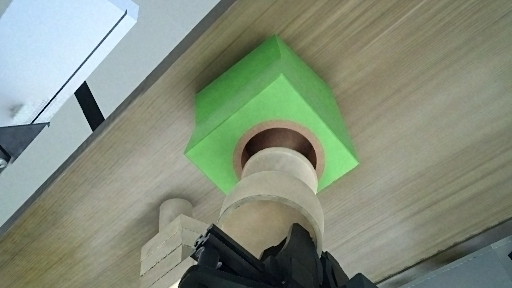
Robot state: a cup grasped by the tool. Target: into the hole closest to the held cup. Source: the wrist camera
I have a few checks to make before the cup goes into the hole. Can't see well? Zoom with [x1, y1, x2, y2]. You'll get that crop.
[190, 60, 390, 260]
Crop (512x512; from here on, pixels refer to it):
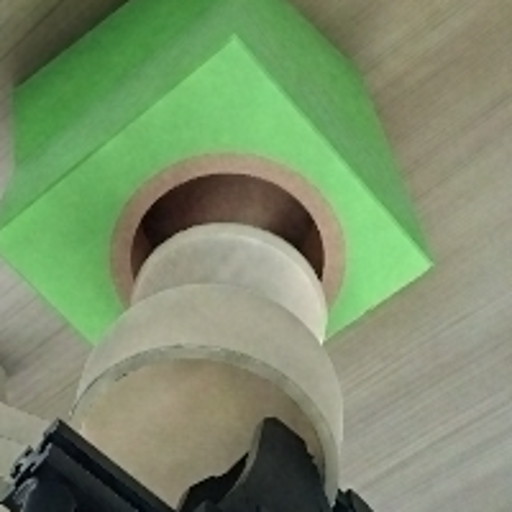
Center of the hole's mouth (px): (227, 261)
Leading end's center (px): (228, 311)
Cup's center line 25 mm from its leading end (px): (217, 371)
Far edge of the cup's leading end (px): (228, 396)
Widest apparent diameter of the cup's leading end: 196 px
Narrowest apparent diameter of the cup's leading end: 173 px
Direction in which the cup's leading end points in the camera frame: [0.13, -0.38, 0.92]
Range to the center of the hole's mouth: 24.0 cm
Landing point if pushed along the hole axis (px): (227, 285)
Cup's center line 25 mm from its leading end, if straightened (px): (228, 377)
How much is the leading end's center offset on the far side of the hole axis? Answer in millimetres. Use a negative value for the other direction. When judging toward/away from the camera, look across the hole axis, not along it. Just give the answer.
6.0
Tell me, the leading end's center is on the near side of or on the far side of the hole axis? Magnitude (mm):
6.0 mm to the far side
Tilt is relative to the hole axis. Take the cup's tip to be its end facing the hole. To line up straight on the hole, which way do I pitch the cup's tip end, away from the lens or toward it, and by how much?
Toward the lens, 3°
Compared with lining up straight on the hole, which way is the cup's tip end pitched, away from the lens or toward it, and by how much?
Away from the lens, 3°
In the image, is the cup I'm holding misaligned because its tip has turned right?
Yes
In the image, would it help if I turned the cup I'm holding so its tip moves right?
No
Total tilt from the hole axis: 6°
